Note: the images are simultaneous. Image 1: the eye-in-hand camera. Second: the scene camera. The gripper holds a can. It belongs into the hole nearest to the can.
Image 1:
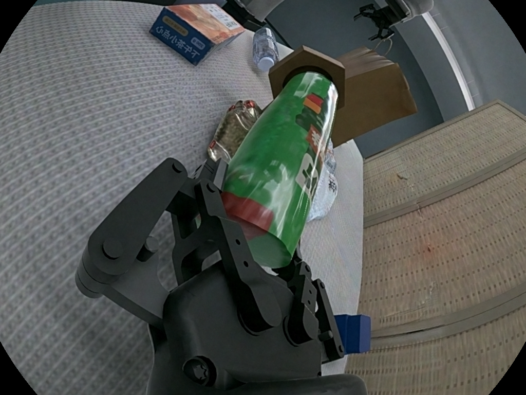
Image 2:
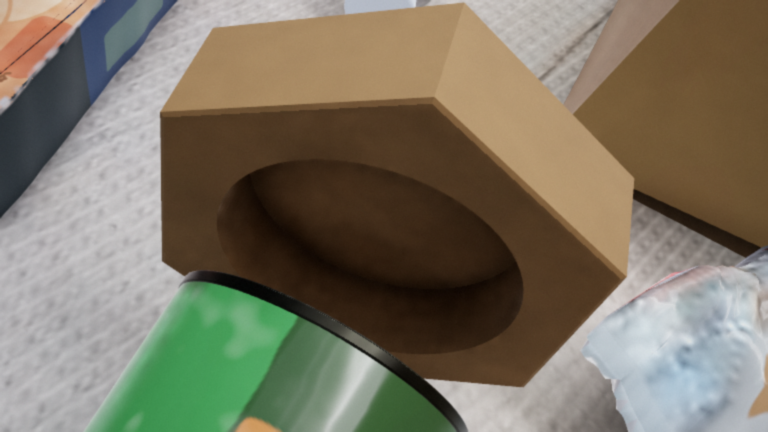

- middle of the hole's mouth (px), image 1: (309, 90)
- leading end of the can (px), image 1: (311, 96)
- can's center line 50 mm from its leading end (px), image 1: (302, 115)
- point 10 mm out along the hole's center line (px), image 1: (309, 93)
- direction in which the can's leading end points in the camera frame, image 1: [0.37, -0.76, 0.53]
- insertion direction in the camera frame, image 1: [0.09, -0.81, 0.58]
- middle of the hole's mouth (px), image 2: (365, 270)
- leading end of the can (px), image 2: (322, 363)
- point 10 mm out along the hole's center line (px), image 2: (354, 304)
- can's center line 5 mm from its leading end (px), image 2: (310, 384)
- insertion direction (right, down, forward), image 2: [0.25, -0.76, 0.61]
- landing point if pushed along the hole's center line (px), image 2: (357, 261)
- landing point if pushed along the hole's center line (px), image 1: (309, 88)

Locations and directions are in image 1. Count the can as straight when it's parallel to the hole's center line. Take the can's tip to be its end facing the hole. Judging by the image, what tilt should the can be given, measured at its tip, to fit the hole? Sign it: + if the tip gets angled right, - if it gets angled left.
-16°

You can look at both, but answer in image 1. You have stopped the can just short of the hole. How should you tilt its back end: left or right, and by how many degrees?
Right, 16°

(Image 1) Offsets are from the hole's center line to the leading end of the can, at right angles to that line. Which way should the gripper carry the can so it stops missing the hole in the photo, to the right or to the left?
It should carry it to the left.

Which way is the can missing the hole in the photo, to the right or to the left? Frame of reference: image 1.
It's missing it to the right.

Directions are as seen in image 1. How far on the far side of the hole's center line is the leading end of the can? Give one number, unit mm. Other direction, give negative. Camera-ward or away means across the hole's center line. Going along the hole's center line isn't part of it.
-3.2

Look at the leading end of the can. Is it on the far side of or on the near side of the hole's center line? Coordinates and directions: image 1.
near side
